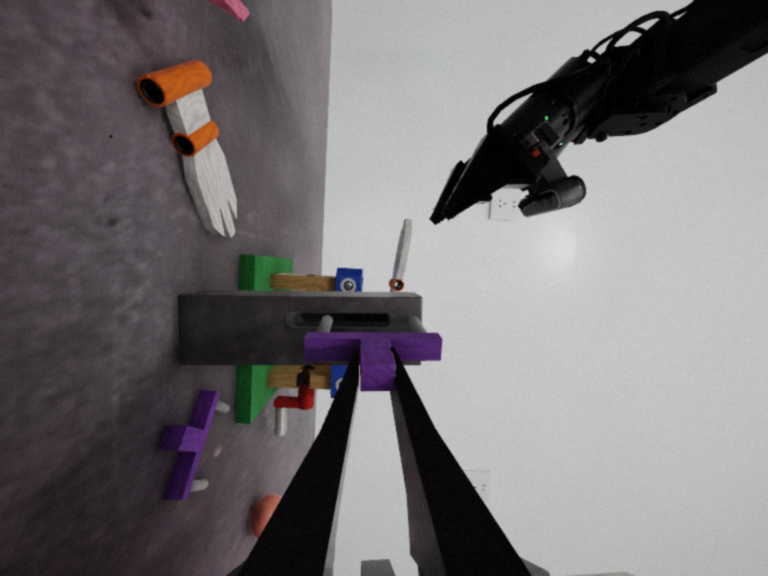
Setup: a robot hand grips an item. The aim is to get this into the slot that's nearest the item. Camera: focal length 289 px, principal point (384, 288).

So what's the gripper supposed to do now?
Swing the item's rear end 2.5° to the left and 7.9° toward the top of the picture, pivoting on its leading end. Move the item 0.0191 m to the left and 0.0021 m toward the bottom of the picture. Then guide it straight in.
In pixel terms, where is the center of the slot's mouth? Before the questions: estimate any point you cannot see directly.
(342, 319)
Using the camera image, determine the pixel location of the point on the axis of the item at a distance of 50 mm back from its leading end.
(374, 347)
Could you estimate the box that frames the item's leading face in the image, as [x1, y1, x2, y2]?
[325, 314, 414, 320]
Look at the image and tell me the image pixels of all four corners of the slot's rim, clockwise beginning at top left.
(293, 312), (390, 313), (390, 327), (293, 326)
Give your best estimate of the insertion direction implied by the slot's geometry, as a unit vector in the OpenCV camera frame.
[-0.04, -0.07, 1.00]
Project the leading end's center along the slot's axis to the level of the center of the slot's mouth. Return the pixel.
(370, 316)
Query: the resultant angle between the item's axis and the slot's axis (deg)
8.4°
